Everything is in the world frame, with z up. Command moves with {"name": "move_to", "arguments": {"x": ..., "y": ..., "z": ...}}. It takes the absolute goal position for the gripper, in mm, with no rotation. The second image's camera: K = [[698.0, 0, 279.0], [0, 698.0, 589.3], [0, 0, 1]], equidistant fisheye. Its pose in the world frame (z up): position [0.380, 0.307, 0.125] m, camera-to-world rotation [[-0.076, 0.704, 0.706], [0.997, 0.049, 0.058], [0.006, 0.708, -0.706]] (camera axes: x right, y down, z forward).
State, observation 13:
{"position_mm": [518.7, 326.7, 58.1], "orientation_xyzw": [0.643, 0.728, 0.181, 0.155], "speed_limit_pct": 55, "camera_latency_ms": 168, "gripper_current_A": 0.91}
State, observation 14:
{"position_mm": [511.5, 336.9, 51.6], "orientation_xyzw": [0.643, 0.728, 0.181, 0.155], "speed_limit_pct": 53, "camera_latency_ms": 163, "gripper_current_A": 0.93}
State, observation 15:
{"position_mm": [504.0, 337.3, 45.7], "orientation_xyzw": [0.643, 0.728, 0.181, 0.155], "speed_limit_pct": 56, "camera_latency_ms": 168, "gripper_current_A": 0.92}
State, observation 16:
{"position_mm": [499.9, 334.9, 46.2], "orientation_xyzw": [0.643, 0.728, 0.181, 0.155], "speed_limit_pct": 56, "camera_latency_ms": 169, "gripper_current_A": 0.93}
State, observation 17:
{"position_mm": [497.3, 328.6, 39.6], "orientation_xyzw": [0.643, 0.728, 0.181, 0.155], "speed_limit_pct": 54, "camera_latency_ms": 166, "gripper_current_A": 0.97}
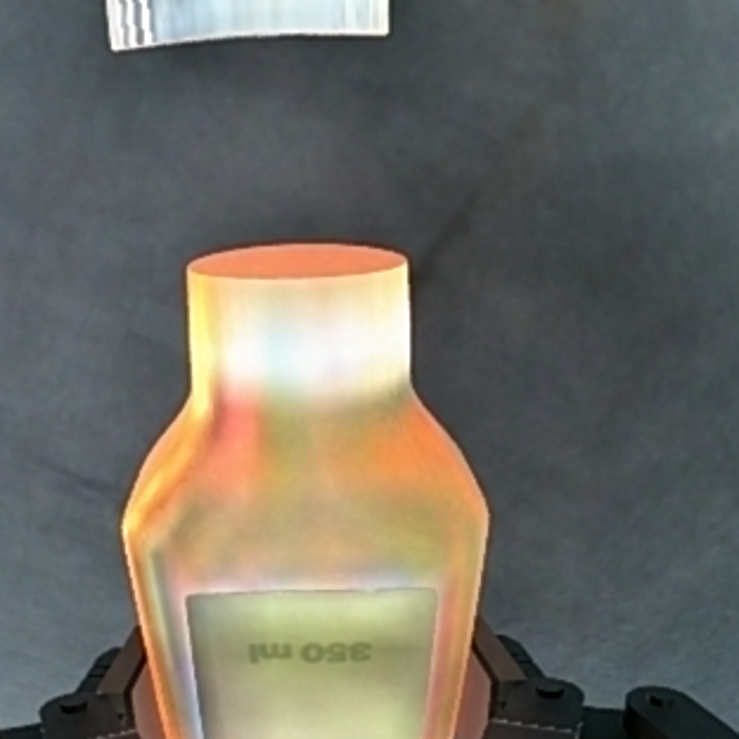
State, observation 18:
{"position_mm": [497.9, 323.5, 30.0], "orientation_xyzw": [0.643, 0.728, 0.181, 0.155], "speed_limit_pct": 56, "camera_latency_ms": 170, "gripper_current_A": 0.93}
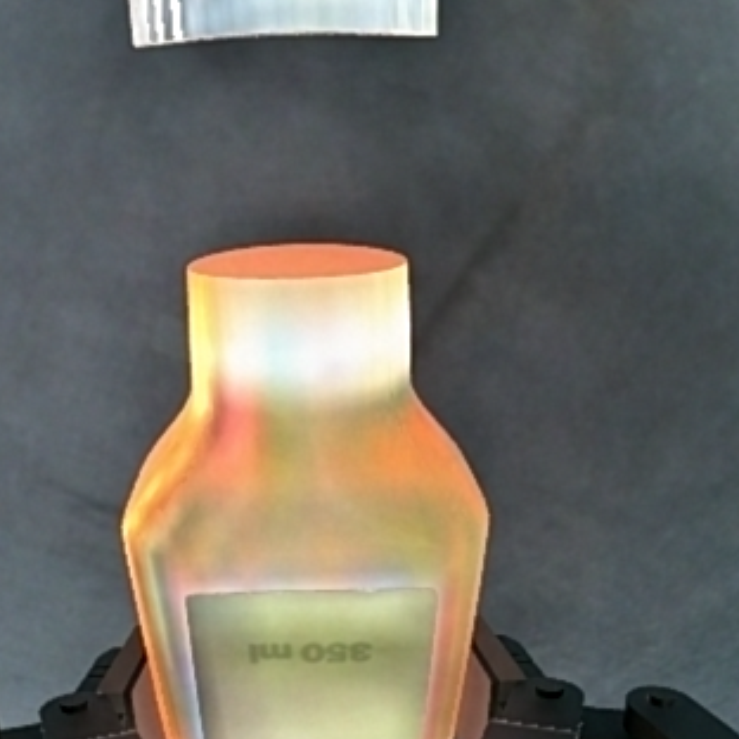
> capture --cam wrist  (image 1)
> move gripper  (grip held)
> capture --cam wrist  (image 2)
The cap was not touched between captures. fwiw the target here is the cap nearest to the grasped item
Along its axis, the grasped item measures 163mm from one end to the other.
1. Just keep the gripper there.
{"name": "move_to", "arguments": {"x": 497.9, "y": 323.5, "z": 30.0}}
